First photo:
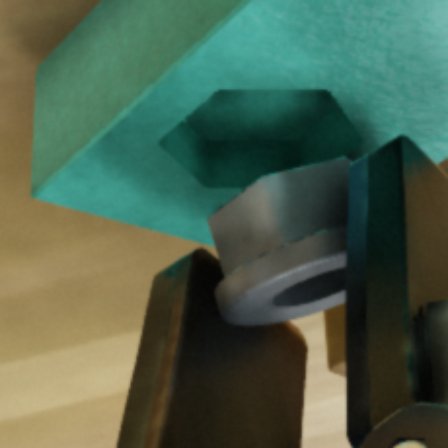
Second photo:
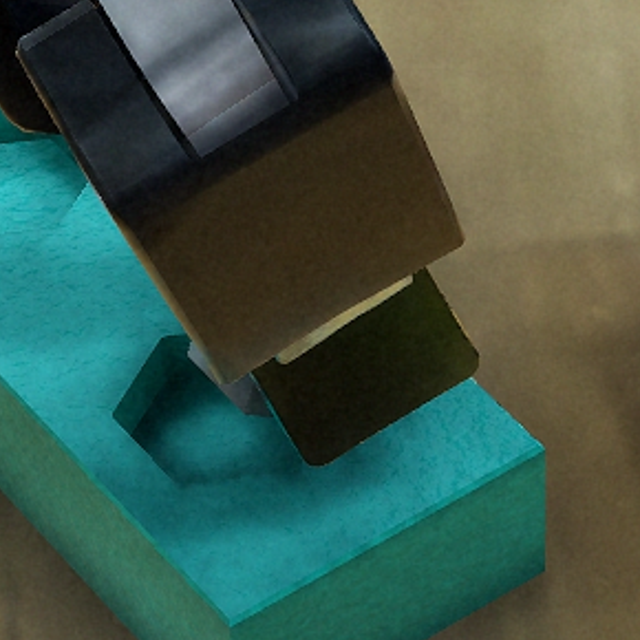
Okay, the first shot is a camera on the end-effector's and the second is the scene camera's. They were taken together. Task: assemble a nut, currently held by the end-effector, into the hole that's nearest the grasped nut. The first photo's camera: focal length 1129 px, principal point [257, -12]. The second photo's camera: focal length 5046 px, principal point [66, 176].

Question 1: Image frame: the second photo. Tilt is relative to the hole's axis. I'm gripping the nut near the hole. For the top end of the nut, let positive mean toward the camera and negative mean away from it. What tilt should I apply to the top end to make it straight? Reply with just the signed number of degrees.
9
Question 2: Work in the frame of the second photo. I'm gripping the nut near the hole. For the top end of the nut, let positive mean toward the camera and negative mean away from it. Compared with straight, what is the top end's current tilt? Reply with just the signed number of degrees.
-9
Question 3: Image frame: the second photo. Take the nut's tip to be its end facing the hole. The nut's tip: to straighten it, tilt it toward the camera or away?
Away, by 9°.
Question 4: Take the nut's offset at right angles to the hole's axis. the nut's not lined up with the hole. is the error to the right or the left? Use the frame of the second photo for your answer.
to the right
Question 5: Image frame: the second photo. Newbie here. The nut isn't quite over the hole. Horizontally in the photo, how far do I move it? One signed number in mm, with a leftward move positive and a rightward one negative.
+6.2 mm
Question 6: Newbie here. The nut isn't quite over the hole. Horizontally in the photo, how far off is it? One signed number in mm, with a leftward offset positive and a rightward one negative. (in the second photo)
-6.2 mm
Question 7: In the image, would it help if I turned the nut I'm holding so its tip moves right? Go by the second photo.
Yes
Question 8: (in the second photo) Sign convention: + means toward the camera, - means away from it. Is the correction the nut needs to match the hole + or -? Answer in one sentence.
The correction is +.
